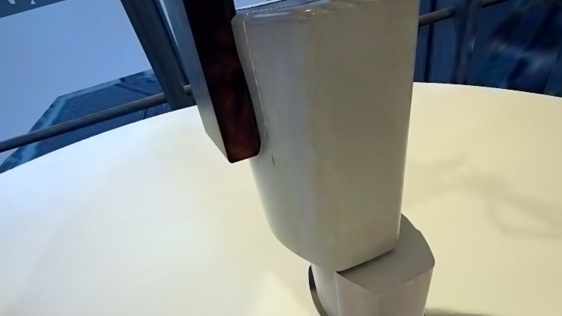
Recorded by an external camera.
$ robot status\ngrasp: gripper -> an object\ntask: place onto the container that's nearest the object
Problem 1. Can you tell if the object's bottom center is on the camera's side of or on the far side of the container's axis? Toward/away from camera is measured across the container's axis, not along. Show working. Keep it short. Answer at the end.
Bottom at (322, 213), container at (359, 231)
Gap along the axis ≈ 1.9 mm
Pushed straight on, it lands at (323, 219)
Its miss has a component of 16.0 px away from the camera
Scale that way ≈ 2.39 px/mm
Offset = 16.0 / 2.39 = 6.7 mm
Answer: Far side
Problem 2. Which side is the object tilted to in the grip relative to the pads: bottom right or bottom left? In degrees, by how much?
Right, 1 degree
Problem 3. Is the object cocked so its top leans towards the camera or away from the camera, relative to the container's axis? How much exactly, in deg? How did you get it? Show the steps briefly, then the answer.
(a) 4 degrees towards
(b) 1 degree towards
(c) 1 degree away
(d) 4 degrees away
If it were straight, the object would be seen about 53° from end-on
It's seen about 57° from end-on
Its top leans 57 - 53 = 4° away from the camera, so its bottom points towards the camera
Answer: d
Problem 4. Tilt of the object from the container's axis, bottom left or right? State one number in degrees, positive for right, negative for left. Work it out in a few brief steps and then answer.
Bottom at (322, 213)
30 mm back along its center line: (307, 90)
If it were straight, that would be at (304, 94)
The difference has a component of 3.0 px right
At about 4.91 px/mm, that's 3.0 / 4.91 = 0.6 mm
Its top leans asin(0.6 / 30) = 1° that way, so its bottom points left
Answer: -1
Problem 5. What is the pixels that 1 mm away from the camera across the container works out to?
2.5
